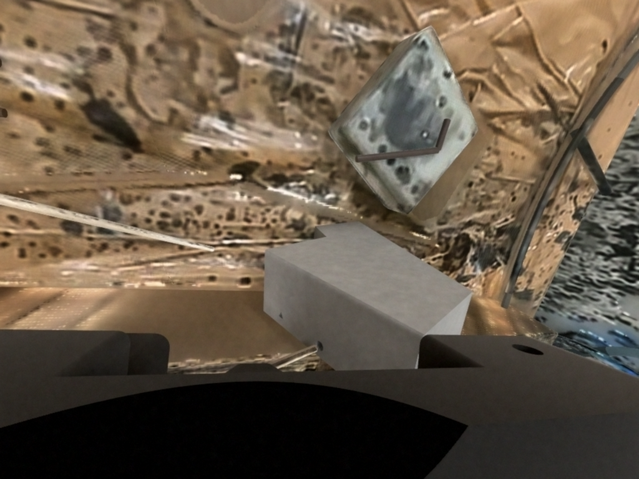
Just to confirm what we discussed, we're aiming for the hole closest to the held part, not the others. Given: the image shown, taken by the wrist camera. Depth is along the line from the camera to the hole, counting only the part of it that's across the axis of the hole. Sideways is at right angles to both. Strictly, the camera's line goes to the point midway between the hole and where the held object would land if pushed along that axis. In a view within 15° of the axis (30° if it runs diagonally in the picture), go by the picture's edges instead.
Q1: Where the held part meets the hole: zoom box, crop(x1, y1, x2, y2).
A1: crop(260, 300, 360, 400)
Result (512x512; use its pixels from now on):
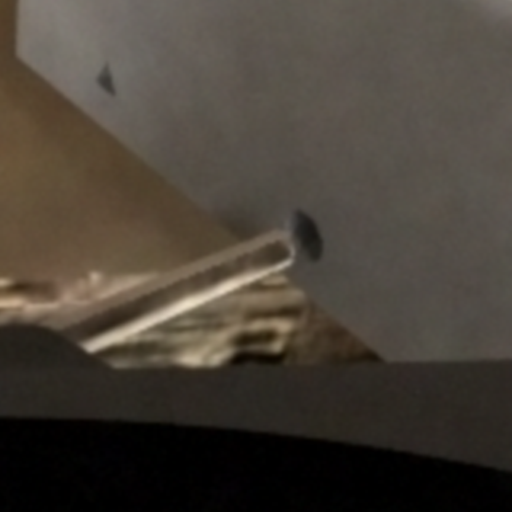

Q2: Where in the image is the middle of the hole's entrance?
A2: (303, 236)

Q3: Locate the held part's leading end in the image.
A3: (288, 244)

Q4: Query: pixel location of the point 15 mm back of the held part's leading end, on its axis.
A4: (146, 304)

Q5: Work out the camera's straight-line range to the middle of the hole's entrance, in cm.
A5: 13.8 cm

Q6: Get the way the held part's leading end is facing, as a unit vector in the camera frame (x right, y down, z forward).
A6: [0.84, -0.14, 0.53]

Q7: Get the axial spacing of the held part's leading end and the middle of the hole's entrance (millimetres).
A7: 1.6 mm

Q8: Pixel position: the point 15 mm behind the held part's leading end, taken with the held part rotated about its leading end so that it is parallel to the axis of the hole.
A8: (164, 318)

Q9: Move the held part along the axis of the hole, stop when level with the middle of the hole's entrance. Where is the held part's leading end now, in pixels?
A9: (300, 237)

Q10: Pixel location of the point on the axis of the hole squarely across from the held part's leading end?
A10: (291, 243)

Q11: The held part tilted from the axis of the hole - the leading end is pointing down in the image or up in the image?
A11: Down

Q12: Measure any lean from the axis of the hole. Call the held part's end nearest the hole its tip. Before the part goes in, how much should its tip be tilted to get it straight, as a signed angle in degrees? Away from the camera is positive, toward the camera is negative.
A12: +9°

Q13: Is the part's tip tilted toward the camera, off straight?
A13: Yes.
